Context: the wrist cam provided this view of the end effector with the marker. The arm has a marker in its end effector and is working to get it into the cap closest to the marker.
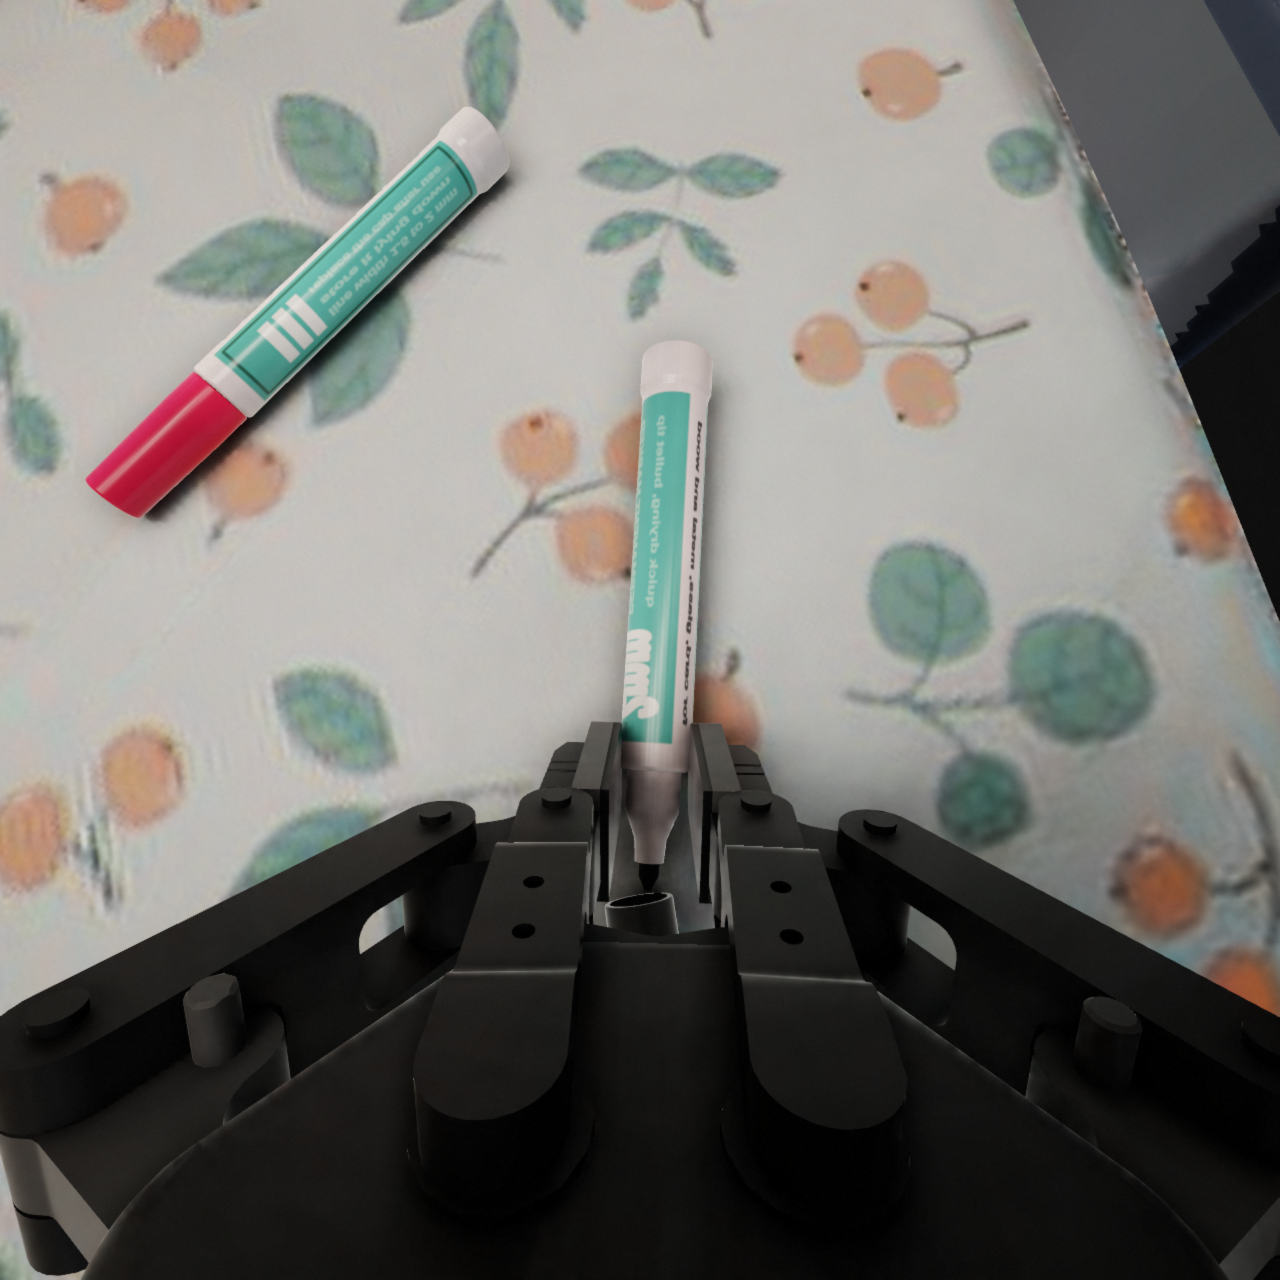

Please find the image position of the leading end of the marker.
(647, 889)
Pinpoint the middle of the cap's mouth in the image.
(638, 899)
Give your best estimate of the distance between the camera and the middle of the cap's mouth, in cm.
16.2 cm
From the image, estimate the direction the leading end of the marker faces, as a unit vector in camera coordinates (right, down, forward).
[-0.06, 0.99, -0.16]
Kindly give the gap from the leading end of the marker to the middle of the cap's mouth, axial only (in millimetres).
1.8
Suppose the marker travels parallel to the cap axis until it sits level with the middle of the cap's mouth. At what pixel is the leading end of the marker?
(648, 898)
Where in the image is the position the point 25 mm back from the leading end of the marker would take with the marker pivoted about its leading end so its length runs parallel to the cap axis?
(631, 775)
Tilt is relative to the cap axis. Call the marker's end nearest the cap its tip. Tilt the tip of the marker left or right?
Right
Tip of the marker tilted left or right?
Left
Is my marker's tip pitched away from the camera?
Yes.
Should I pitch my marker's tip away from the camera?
No.
